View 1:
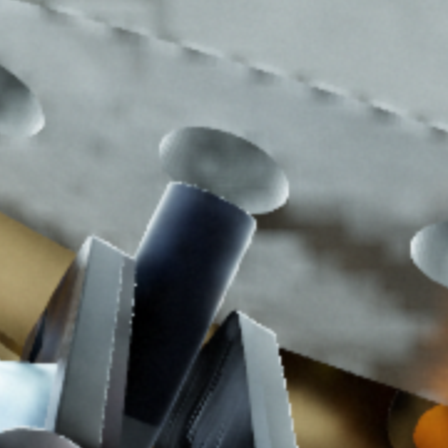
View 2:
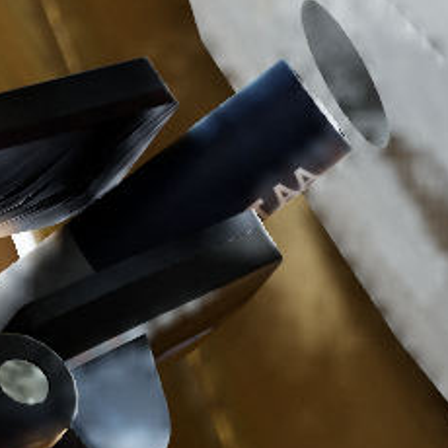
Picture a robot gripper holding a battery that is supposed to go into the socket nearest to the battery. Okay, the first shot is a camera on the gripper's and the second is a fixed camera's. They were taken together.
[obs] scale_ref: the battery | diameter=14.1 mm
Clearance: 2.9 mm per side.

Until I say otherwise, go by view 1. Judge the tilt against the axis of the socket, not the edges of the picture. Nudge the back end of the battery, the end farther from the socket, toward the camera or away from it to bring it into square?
Toward the camera

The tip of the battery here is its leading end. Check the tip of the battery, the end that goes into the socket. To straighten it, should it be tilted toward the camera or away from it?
Away from it

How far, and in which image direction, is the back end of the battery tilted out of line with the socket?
2° to the left

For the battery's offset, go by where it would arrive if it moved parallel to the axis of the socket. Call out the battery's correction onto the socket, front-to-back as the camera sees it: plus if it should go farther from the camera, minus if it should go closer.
-2.3 mm

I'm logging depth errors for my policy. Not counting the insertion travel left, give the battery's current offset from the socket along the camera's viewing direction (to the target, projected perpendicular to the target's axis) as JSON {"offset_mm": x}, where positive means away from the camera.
{"offset_mm": 2.3}

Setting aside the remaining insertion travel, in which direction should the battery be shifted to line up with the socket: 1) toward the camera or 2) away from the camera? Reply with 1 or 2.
1
